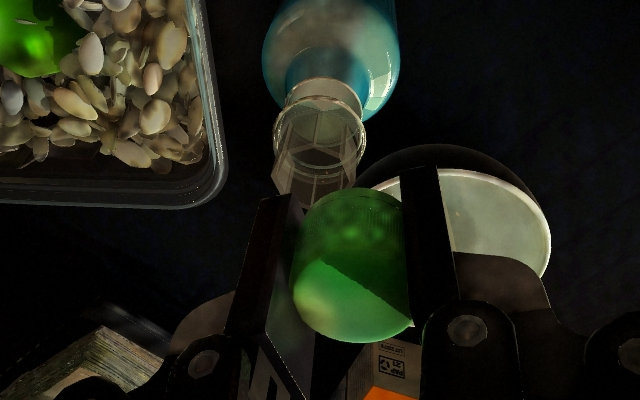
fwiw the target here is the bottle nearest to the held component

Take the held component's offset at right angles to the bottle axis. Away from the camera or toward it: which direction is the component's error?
Toward the camera.

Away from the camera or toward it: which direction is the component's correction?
Away from the camera.

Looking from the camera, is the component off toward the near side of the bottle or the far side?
Near side

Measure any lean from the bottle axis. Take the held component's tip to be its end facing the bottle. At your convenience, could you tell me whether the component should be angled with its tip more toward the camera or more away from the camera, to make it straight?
Toward

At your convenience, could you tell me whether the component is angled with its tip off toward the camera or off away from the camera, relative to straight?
Away

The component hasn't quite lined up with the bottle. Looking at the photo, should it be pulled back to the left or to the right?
It should be pulled back to the left.

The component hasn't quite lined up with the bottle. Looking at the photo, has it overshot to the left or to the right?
It has overshot to the right.

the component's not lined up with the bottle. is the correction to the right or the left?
to the left

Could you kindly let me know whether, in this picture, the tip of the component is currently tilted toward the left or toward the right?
The tip is tilted toward the right.
